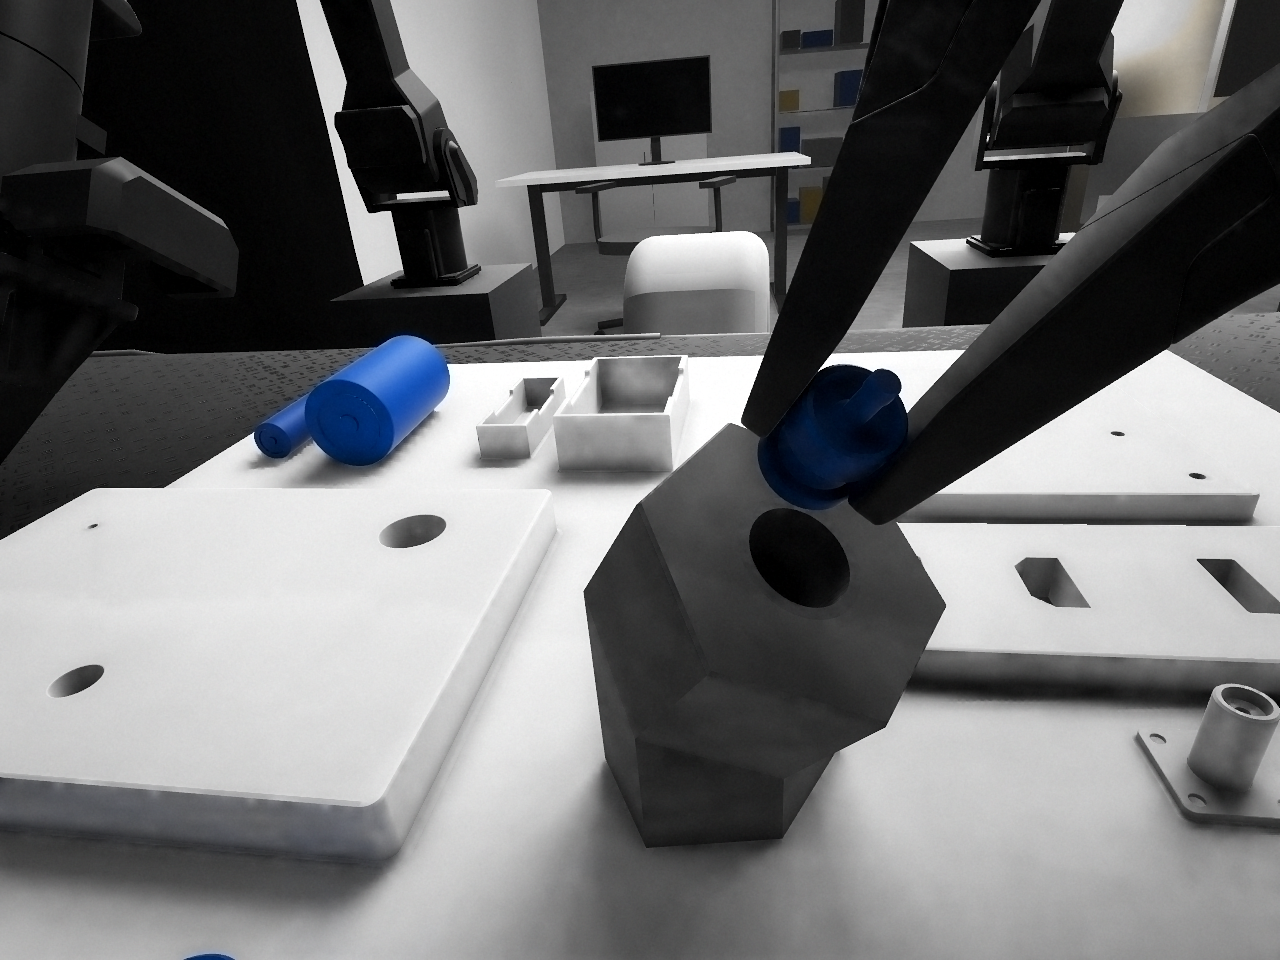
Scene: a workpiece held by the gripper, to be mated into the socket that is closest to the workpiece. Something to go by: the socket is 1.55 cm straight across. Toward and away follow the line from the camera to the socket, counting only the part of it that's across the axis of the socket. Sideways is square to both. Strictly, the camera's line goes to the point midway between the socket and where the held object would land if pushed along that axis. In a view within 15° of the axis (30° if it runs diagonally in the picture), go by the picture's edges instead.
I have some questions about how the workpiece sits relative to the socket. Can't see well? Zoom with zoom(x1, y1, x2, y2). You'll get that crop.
zoom(670, 270, 1070, 670)
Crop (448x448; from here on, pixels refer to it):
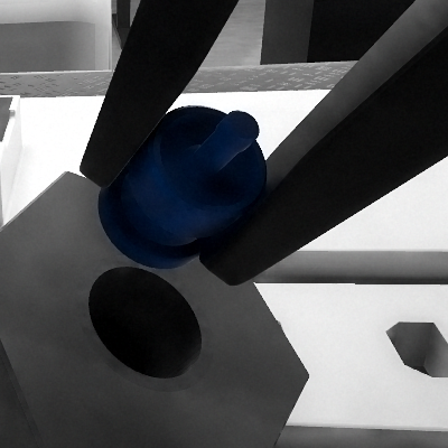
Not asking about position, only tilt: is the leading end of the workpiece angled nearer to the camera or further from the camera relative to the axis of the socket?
Further
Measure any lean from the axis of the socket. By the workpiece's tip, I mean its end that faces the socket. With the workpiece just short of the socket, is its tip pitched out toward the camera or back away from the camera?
Back away from the camera
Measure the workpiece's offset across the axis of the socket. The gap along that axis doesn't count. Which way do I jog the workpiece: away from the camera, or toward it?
toward
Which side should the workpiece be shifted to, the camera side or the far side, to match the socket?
The camera side, 7.3 mm.
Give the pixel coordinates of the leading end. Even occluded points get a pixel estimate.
[153, 214]
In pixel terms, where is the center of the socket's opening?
[145, 320]
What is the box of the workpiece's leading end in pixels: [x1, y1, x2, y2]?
[96, 160, 209, 270]
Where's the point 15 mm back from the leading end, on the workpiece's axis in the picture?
[209, 158]
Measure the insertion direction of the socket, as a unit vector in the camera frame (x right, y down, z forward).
[-0.33, 0.56, 0.75]
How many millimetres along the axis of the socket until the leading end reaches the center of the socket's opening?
7.1 mm
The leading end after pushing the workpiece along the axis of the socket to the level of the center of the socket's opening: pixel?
[125, 246]
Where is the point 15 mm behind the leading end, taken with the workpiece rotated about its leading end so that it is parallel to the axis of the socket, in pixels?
[223, 133]
